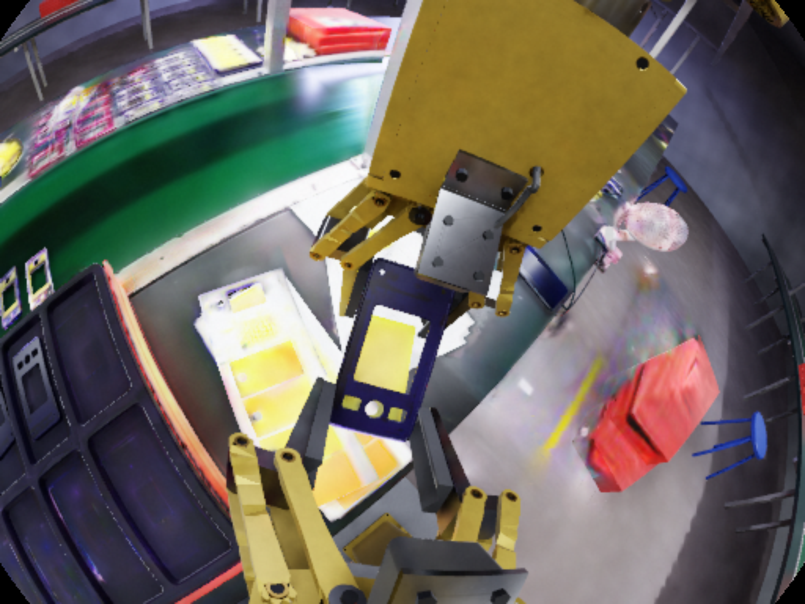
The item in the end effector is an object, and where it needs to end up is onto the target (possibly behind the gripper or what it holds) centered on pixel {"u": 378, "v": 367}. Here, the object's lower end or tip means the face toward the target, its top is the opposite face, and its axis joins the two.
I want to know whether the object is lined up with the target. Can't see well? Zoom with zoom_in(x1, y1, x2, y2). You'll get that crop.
zoom_in(250, 160, 570, 480)
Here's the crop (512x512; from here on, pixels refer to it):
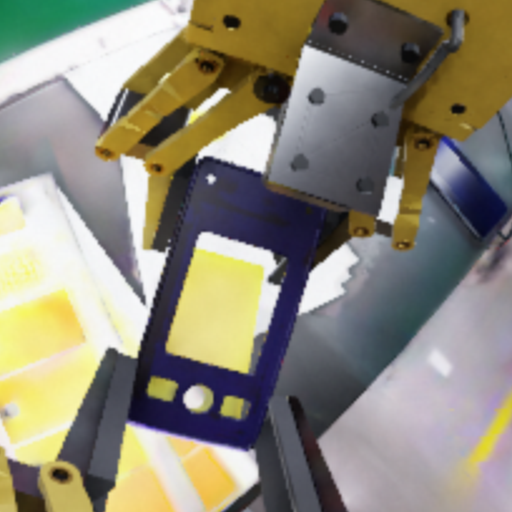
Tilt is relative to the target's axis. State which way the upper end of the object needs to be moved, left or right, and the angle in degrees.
Right, 4.2 degrees
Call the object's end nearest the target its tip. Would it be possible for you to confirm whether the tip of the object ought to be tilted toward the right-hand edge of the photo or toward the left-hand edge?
It ought to be tilted toward the left-hand edge.
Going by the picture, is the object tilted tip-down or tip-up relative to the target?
tip-up
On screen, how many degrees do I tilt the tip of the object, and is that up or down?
26.0°, down
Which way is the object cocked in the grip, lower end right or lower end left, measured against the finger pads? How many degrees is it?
Can't tell exactly from this view: probably between 22.0° left and 13.0° right. I'd look again from closer, or from another side.
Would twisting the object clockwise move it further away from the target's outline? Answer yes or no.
Yes
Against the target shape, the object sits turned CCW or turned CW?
CW
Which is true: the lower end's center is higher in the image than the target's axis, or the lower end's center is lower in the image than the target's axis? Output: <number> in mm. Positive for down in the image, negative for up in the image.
2.5
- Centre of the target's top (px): [205, 332]
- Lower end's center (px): [224, 308]
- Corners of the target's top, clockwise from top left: [175, 241], [266, 266], [239, 430], [135, 406]
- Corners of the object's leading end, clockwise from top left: [198, 153], [327, 197], [249, 449], [119, 417]
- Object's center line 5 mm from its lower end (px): [225, 309]
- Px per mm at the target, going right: 2.2
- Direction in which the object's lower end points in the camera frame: [-0.17, 0.02, 0.99]
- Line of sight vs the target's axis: 19.7°
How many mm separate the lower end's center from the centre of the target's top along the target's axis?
Can't tell exactly from this far: probably 30 to 55 mm. A closer look would help.
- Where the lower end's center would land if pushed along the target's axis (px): [201, 337]
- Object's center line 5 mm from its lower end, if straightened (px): [227, 303]
